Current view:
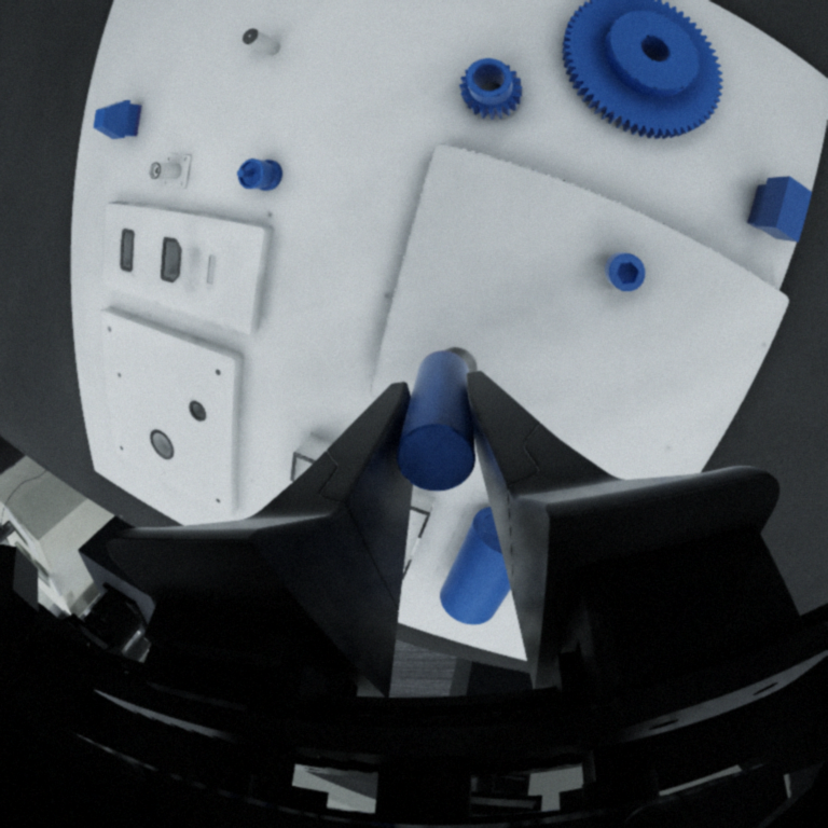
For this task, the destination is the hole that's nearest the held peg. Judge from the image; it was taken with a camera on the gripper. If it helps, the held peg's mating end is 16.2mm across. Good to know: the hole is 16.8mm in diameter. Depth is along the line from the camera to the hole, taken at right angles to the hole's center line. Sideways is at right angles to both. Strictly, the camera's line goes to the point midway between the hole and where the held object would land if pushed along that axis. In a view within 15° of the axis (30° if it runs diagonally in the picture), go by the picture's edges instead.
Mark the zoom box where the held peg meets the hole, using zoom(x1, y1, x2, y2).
zoom(340, 250, 560, 470)
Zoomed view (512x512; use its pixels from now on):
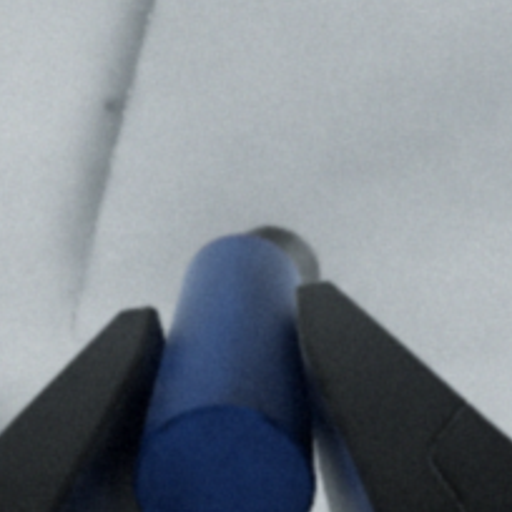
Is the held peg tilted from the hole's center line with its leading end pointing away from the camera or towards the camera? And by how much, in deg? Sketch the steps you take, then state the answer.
If it were straight, the held peg would be seen about 23° from end-on
It's seen about 20° from end-on
Its tail end leans 23 - 20 = 3° towards the camera, so its leading end points away from the camera
Answer: 3° away
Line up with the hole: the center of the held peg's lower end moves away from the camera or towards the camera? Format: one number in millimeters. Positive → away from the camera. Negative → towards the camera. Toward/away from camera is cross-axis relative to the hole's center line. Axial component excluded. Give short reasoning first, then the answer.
Leading end at (241, 290), hole at (270, 274)
Gap along the axis ≈ 33.2 mm
Pushed straight in, it lands at (275, 220)
Its miss has a component of 51.4 px towards the camera
Scale that way ≈ 5.65 px/mm
Offset = 51.4 / 5.65 = 9.1 mm
Answer: +9.1
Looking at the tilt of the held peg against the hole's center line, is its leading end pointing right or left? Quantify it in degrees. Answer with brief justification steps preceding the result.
Leading end at (241, 290)
50 mm back along its center line: (231, 487)
If it were straight, that would be at (146, 486)
The difference has a component of 77.7 px right
At about 11.39 px/mm, that's 77.7 / 11.39 = 6.8 mm
Its tail end leans asin(6.8 / 50) = 8° that way, so its leading end points left
Answer: 8° left
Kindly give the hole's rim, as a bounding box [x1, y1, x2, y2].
[221, 226, 320, 321]
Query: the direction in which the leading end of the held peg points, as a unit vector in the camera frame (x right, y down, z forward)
[0.08, -0.43, 0.90]
